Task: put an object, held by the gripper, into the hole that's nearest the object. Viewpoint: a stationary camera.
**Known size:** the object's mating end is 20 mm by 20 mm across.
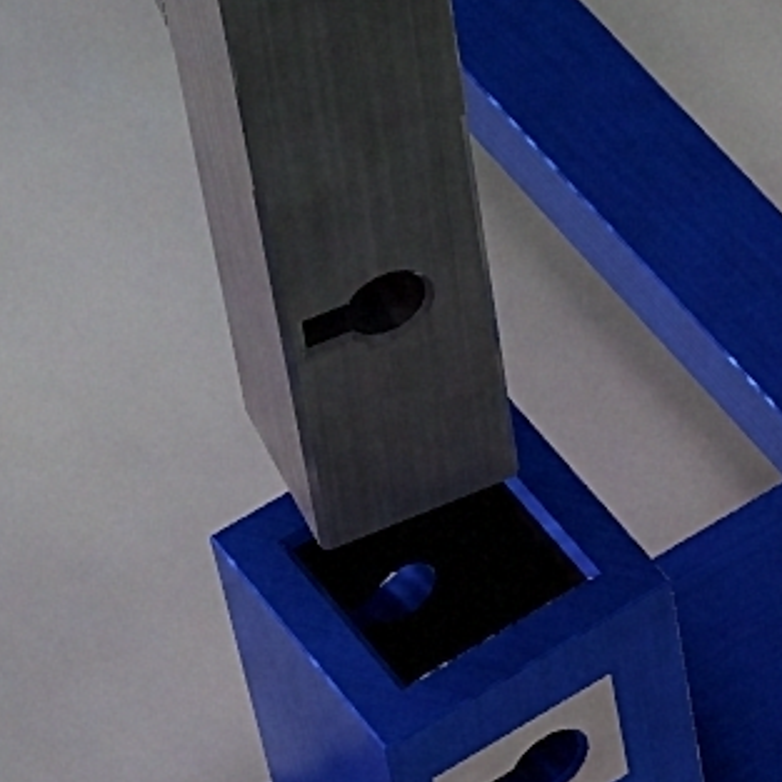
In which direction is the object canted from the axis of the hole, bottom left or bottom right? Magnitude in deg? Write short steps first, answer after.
Bottom at (382, 444)
50 mm back along its center line: (319, 81)
If it were straight, that would be at (304, 84)
The difference has a component of 15.0 px right
At about 11.49 px/mm, that's 15.0 / 11.49 = 1.3 mm
Its rear end leans asin(1.3 / 50) = 1° that way, so its bottom points left
=> 1 deg left

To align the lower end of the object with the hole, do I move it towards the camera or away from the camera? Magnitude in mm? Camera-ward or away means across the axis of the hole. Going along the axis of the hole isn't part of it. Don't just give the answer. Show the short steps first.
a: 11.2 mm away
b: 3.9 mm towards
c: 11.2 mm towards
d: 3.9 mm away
Bottom at (382, 444), hole at (438, 557)
Gap along the axis ≈ 13.5 mm
Pushed straight in, it lands at (401, 533)
Its miss has a component of 31.7 px away from the camera
Scale that way ≈ 8.23 px/mm
Offset = 31.7 / 8.23 = 3.9 mm
=> b

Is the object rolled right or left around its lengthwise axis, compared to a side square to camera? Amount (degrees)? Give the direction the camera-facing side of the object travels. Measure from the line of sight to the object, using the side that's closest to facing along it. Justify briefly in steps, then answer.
Across its bottom, its midline runs from (283, 483) to (480, 405)
Square to the camera, that would run from (276, 462) to (488, 425)
So it's rolled about 15° right
=> 15 deg right

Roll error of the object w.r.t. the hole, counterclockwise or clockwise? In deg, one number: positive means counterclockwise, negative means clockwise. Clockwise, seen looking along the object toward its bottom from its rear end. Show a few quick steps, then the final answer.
Across its bottom, its midline runs from (283, 483) to (480, 405)
Matched to the hole, that would run from (291, 494) to (472, 394)
So it's rolled about 9° clockwise
=> -9

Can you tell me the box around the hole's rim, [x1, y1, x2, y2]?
[284, 434, 593, 684]

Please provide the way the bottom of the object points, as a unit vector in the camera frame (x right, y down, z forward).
[0.08, 0.62, 0.78]

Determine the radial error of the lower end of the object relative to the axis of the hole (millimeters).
4.8
